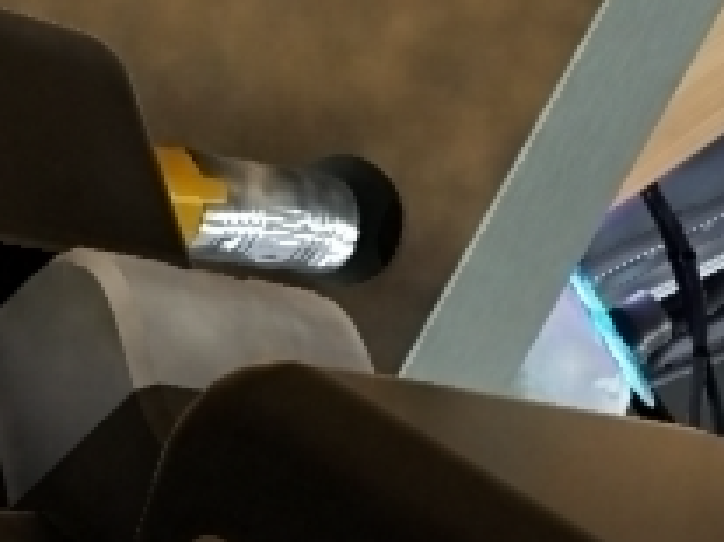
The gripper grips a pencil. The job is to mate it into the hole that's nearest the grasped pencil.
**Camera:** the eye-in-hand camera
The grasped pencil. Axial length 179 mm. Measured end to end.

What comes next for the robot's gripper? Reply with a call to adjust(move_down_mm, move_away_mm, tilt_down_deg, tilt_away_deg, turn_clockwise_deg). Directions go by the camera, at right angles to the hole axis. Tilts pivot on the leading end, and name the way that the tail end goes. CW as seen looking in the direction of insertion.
adjust(-0.6, 0.5, -2, -19, 0)
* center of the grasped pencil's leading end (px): [325, 224]
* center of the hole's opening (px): [339, 220]
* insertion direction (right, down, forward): [0.56, 0.16, 0.81]
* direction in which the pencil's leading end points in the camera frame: [0.80, 0.16, 0.58]
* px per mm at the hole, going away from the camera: 11.6
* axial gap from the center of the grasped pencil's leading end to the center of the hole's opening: 3.5 mm
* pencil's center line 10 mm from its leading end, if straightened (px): [264, 213]
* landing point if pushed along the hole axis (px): [344, 228]
